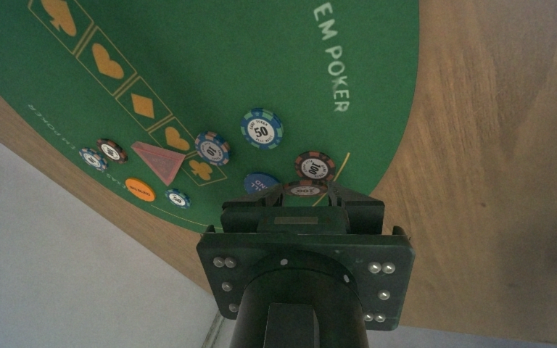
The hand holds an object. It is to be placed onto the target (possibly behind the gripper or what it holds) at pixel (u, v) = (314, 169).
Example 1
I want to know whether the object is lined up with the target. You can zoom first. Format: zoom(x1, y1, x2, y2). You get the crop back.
zoom(260, 130, 360, 230)
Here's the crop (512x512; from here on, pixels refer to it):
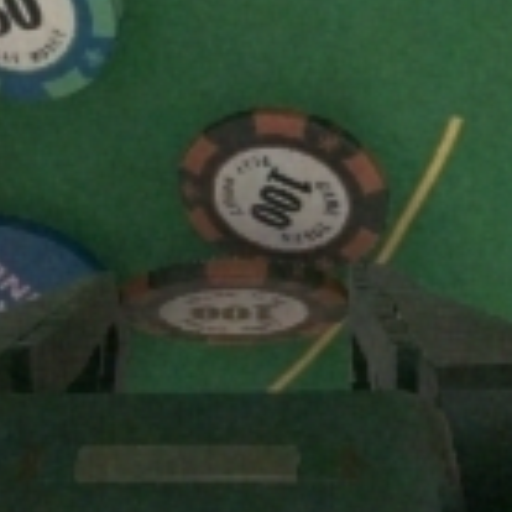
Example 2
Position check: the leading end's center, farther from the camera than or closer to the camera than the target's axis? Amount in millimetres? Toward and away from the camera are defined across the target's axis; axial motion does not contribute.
farther, 0.7 mm
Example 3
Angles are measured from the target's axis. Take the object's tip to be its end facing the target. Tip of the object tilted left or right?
Left
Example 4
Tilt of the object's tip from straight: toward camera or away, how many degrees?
Toward, 24°
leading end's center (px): [233, 295]
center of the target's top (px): [279, 201]
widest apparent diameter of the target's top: 214 px
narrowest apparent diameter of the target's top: 157 px
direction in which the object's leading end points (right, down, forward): [0.03, -0.93, 0.37]
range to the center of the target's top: 22.4 cm
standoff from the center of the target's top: 26.1 mm
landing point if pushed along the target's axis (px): [263, 199]
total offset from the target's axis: 3.2 mm
